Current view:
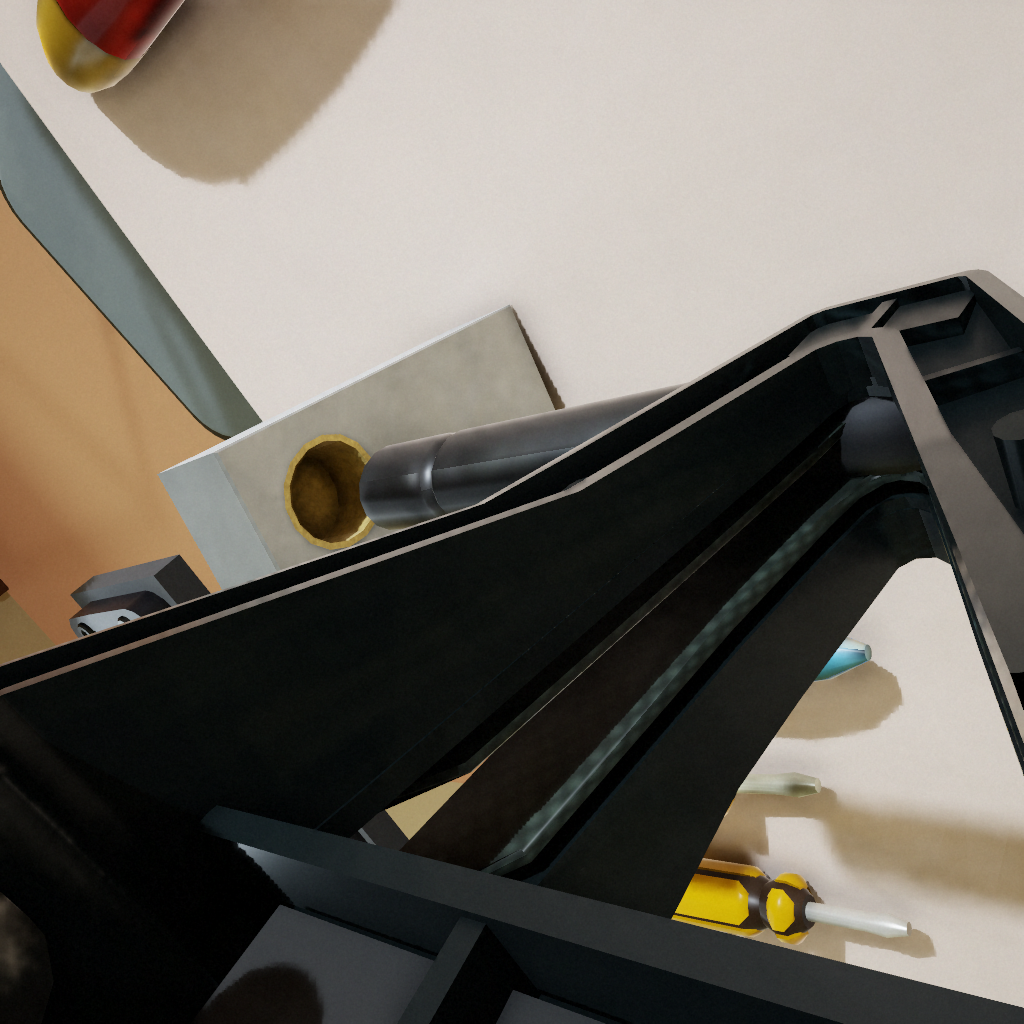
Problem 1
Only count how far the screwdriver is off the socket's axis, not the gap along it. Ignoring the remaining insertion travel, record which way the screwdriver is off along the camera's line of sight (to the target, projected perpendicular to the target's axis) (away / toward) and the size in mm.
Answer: Toward, 8.6 mm
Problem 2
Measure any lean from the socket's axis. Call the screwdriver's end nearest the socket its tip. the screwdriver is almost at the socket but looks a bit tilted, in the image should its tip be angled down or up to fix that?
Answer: its tip should be angled down.
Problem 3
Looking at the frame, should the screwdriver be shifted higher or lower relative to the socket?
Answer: Higher
